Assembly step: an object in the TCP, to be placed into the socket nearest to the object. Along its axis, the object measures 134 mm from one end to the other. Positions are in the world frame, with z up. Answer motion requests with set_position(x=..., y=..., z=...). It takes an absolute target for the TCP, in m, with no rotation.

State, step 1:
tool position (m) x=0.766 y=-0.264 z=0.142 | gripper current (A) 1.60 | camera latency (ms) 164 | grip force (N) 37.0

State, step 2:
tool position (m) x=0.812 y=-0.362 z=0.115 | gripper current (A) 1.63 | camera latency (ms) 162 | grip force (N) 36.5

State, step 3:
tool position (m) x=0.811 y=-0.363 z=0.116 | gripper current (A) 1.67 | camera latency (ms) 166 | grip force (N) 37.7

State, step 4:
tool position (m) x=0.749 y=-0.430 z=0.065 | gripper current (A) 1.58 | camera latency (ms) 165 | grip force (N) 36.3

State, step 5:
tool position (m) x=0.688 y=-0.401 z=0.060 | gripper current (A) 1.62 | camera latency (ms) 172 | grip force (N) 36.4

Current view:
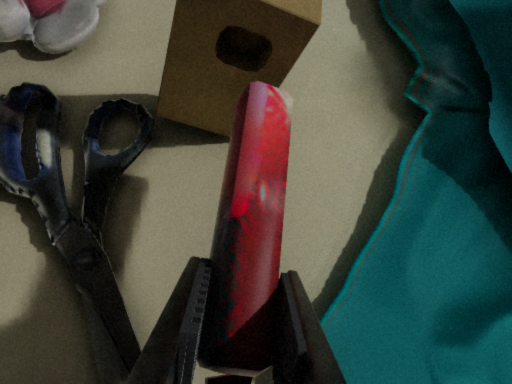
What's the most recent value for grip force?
36.4 N
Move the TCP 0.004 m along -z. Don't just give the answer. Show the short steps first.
Now at x=0.688 y=-0.401 z=0.060
Move by x=0.000 y=0.000 z=-0.004
x: 0.688 + 0.000 = 0.688
y: -0.401 + 0.000 = -0.401
z: 0.060 - 0.004 = 0.056
Final answer: set_position(x=0.688, y=-0.401, z=0.056)
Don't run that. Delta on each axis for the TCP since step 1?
x=-0.078 y=-0.137 z=-0.082
